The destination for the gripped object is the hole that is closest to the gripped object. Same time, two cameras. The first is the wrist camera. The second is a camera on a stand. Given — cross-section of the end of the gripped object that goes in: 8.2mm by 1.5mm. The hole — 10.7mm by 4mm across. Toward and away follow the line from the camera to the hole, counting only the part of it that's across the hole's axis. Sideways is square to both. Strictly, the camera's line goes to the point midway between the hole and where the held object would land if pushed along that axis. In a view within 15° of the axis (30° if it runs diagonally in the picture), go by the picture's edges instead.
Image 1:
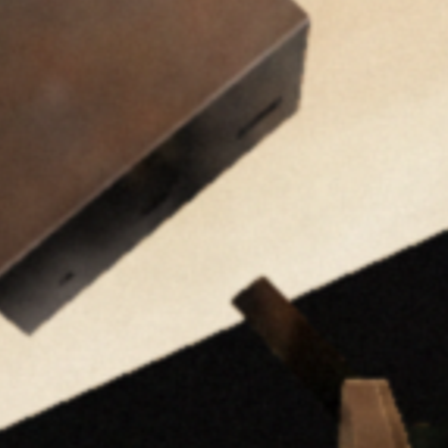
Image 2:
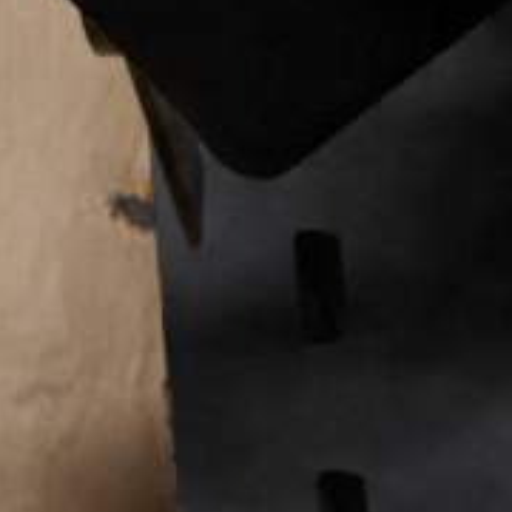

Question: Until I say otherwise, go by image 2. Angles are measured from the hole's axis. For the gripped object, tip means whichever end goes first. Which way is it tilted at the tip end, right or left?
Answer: left
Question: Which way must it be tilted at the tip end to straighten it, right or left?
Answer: right
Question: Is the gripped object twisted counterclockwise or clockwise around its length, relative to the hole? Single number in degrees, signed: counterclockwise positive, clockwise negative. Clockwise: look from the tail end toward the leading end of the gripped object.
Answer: -6
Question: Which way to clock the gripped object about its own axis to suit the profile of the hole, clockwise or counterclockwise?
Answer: counterclockwise
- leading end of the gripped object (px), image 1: [245, 286]
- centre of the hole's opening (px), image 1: [164, 196]
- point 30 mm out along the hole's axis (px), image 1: [282, 324]
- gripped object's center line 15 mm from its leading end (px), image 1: [303, 348]
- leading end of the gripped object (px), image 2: [197, 207]
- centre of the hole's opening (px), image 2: [320, 285]
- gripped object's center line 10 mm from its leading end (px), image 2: [180, 151]
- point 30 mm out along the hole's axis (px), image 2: [256, 129]
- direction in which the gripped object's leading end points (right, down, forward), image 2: [0.13, 0.40, 0.91]
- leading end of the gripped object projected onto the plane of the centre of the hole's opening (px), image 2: [244, 306]
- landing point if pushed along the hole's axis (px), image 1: [170, 204]
